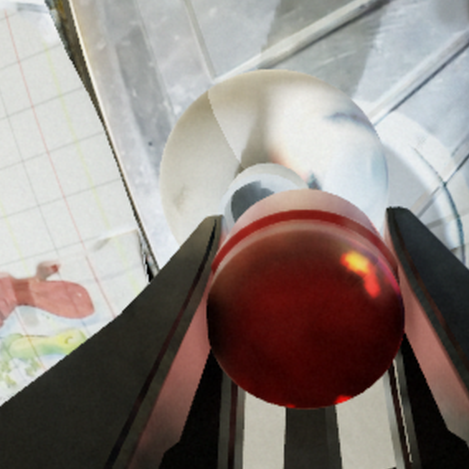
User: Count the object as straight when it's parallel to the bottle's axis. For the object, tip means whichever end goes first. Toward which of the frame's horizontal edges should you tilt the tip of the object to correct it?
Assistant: Toward the top edge
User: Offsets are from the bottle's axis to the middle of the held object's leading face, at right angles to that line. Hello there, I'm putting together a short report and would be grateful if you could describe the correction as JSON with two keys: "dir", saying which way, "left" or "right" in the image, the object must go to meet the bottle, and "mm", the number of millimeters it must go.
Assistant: {"dir": "left", "mm": 9.0}
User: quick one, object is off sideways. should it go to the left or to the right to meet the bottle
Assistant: to the left
